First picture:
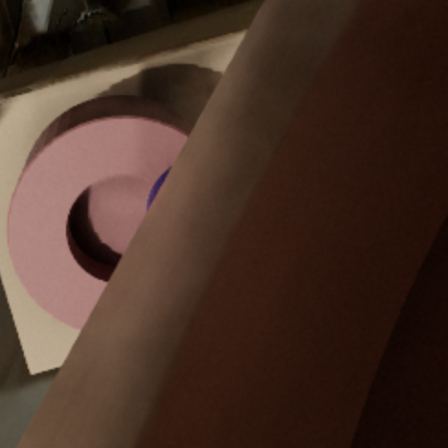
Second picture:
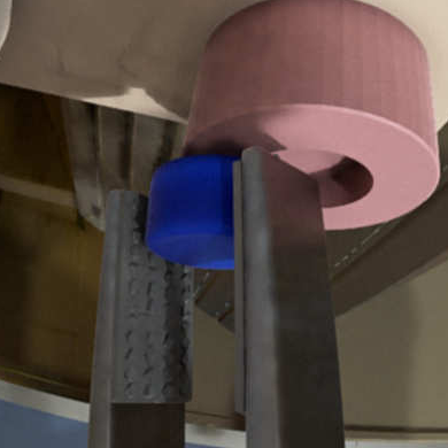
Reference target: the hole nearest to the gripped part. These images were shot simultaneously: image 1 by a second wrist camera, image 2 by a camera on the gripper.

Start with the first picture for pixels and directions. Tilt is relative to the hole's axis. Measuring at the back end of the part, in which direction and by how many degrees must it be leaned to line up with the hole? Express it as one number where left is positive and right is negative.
-6°
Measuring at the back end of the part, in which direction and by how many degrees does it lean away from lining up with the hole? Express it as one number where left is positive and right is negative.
+6°
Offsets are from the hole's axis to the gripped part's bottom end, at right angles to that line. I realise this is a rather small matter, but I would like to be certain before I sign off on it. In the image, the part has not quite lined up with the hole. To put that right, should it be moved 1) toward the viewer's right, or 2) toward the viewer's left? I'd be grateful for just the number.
2
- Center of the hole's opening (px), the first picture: x=123, y=229
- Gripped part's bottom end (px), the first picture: x=203, y=212
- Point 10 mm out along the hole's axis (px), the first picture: x=125, y=245
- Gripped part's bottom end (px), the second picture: x=217, y=185
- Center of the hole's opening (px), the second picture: x=309, y=181
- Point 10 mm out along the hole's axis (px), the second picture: x=306, y=219
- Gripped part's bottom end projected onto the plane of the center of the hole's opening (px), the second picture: x=220, y=165
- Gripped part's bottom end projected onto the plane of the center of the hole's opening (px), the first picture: x=200, y=205
